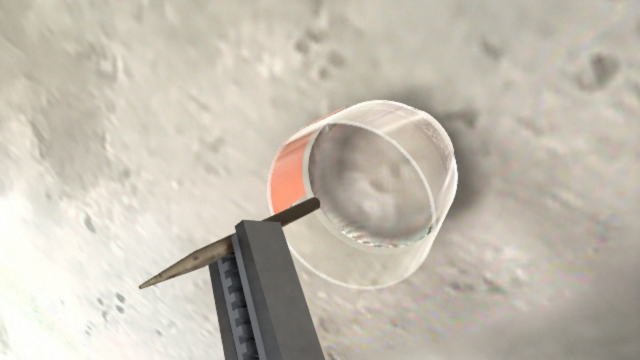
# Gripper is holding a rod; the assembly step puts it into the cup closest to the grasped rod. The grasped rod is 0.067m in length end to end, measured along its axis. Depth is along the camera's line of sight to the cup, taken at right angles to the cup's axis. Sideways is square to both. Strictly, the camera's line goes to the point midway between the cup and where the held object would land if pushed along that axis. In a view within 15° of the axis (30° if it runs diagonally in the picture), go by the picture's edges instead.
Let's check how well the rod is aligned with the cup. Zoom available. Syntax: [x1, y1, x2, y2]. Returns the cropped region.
[200, 30, 530, 360]
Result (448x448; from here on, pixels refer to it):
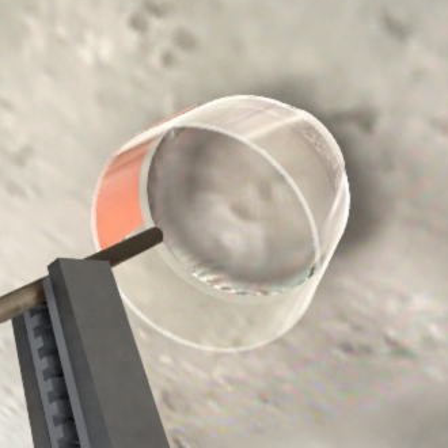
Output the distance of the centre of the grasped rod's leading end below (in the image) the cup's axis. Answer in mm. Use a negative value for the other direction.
-7.8
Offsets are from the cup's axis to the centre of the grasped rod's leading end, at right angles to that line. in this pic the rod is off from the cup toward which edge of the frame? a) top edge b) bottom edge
a
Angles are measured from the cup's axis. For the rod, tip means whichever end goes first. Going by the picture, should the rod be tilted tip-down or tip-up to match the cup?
tip-up
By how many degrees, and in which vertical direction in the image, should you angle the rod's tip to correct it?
8° up
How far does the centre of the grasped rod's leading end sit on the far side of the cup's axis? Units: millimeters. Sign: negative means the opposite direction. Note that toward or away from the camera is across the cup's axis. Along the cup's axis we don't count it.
5.7
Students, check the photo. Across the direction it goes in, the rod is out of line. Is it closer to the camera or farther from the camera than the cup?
Farther
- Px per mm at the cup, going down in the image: 4.2
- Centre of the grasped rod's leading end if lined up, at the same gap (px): (192, 246)
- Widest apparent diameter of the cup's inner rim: 240 px
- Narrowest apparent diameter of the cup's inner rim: 197 px
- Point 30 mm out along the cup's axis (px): (133, 303)
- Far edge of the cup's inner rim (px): (127, 301)
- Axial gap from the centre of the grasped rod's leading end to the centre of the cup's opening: 1.5 mm
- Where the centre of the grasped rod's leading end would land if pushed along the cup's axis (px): (159, 232)
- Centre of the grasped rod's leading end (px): (156, 235)
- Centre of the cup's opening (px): (195, 244)
